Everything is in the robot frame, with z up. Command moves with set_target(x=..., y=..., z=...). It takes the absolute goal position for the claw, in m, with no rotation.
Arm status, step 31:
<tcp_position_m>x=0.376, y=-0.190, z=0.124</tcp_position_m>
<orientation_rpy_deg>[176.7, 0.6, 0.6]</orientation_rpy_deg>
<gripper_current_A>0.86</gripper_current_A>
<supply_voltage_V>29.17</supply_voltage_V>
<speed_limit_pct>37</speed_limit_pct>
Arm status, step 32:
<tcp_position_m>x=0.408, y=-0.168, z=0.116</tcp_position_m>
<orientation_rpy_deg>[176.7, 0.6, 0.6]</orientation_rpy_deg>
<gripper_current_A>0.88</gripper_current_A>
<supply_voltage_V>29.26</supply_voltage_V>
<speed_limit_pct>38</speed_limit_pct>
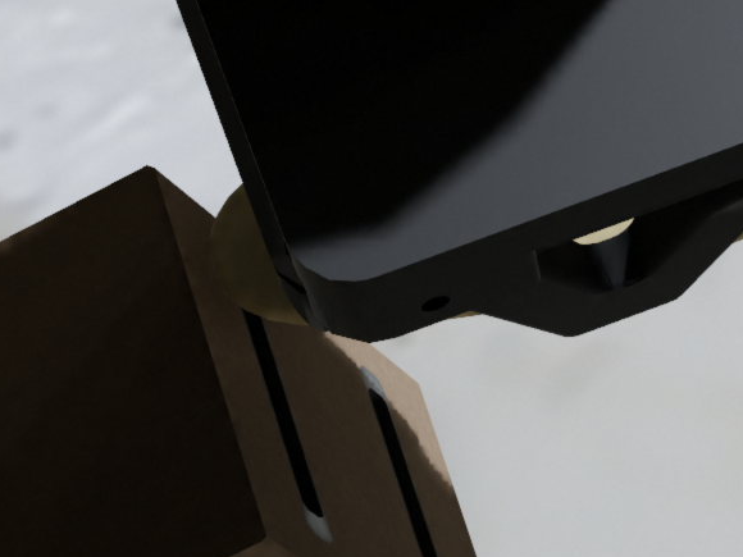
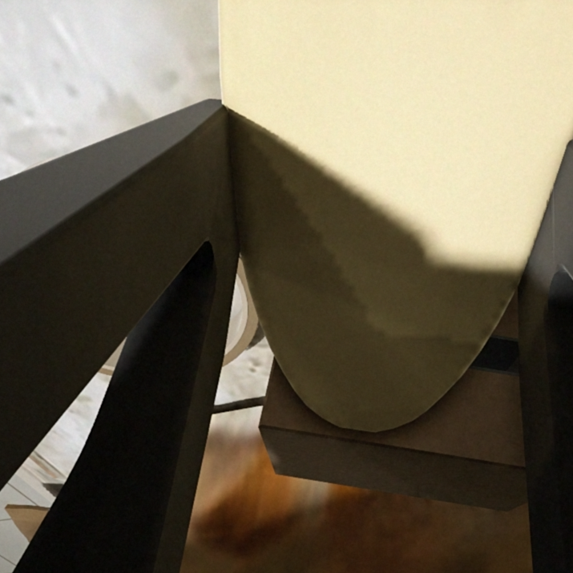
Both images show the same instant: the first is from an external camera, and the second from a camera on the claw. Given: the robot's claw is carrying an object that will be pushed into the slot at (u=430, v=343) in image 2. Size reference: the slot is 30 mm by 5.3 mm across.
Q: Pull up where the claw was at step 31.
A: x=0.376, y=-0.190, z=0.124
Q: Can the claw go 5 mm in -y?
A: set_target(x=0.408, y=-0.173, z=0.116)
